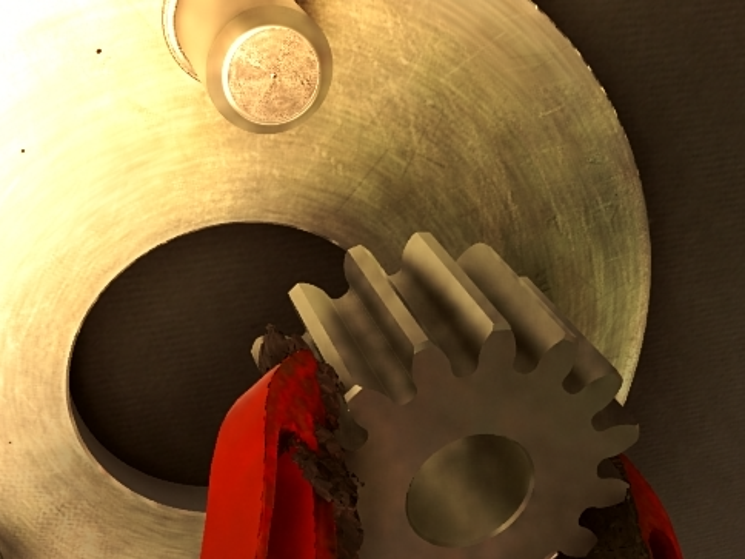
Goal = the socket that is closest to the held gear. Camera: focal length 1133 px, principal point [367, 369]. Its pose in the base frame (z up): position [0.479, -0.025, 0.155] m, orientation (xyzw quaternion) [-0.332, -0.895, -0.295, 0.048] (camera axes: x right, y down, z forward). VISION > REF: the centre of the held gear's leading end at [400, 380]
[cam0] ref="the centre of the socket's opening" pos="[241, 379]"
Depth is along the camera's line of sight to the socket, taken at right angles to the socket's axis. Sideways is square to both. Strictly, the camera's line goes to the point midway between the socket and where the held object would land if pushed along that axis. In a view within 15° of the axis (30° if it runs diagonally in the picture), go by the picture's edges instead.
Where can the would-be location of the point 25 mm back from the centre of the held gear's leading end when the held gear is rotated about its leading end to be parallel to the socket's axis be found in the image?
[467, 492]
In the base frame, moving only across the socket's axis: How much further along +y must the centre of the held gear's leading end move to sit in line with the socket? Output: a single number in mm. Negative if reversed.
0
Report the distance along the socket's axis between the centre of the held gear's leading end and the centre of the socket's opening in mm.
26 mm
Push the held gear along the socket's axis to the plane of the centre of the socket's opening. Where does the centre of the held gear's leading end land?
[347, 294]
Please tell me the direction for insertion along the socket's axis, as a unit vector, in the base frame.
[0.00, 0.00, -1.00]
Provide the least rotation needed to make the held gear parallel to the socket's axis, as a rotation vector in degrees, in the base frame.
[0, 1, 0]
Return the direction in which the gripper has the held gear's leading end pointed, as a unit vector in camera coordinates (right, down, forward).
[-0.29, -0.49, 0.82]
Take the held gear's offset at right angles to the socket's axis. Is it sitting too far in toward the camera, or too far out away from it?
Too far in toward the camera
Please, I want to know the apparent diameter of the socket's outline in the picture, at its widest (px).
338 px
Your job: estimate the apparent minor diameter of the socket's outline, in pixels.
282 px
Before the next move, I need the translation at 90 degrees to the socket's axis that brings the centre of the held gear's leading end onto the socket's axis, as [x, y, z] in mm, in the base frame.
[20.7, -0.2, 0.0]
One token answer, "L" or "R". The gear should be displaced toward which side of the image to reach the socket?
L
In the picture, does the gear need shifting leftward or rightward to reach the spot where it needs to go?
It needs shifting leftward.
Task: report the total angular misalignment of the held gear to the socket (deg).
1 deg
